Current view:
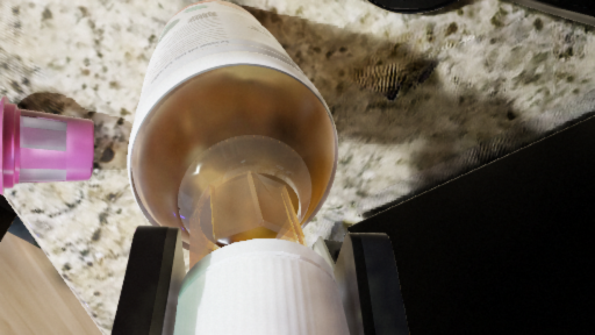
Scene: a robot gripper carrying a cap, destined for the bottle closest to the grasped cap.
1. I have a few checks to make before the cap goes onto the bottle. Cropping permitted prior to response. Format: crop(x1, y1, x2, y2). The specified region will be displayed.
crop(110, 55, 390, 335)
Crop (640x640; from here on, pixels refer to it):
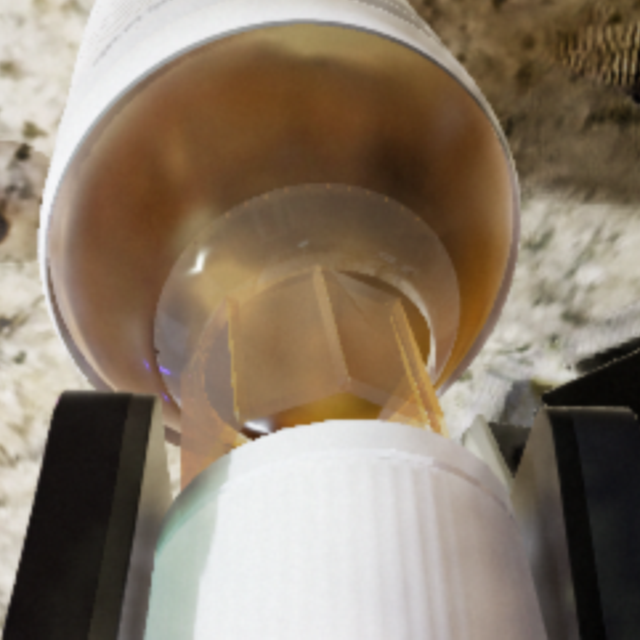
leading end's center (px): (339, 555)
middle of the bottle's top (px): (329, 500)
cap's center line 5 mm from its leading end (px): (344, 604)
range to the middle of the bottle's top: 9.9 cm
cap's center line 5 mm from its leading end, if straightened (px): (348, 597)
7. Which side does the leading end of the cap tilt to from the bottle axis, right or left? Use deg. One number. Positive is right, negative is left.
4.8
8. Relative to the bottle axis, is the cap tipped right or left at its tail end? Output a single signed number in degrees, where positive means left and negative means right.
4.8
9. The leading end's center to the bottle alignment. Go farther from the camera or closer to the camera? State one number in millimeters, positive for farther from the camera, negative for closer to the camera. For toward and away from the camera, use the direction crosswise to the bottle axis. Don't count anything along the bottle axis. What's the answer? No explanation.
0
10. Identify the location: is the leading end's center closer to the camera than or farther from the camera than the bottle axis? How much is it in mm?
0 mm
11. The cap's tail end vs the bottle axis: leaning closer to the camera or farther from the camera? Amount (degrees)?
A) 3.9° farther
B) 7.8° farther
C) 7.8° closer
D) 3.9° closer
B
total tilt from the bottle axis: 9.1°
